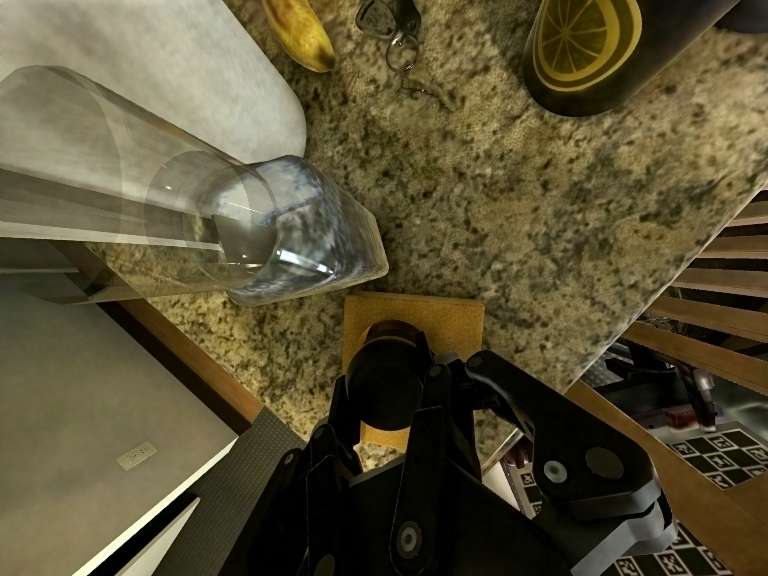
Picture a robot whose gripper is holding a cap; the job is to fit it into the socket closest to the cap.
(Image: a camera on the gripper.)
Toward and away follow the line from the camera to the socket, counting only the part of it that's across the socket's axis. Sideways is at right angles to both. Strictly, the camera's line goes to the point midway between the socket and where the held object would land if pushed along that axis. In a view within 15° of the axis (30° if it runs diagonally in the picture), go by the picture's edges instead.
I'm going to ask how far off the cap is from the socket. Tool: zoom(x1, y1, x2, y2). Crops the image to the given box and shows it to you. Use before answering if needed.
zoom(320, 280, 490, 450)
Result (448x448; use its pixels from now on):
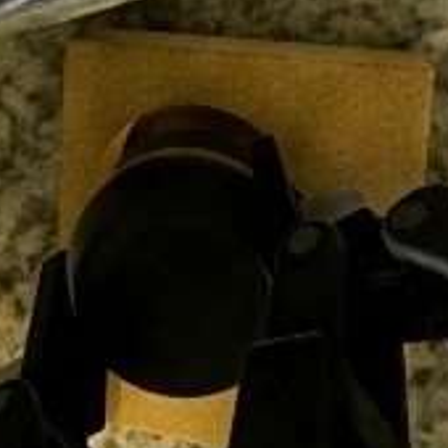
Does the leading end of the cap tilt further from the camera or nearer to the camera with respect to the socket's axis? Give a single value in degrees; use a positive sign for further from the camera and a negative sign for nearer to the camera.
-1.0
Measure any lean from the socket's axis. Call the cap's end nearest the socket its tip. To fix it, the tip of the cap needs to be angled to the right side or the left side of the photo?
It needs to be angled to the right side.
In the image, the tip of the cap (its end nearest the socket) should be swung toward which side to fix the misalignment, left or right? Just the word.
right
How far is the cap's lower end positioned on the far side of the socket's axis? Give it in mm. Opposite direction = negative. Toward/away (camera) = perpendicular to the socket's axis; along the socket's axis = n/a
0.2
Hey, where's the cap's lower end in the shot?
[189, 212]
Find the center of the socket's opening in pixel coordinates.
[192, 206]
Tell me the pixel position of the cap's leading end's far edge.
[152, 285]
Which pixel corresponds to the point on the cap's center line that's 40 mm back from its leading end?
[179, 300]
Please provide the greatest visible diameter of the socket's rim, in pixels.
211 px
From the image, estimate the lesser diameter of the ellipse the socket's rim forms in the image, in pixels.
194 px
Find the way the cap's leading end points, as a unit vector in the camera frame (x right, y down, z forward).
[0.08, -0.16, 0.98]
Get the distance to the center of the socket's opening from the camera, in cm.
18.3 cm
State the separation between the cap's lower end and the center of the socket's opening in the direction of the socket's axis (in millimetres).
4.1 mm
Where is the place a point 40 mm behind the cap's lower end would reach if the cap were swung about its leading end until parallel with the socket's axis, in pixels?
[153, 283]
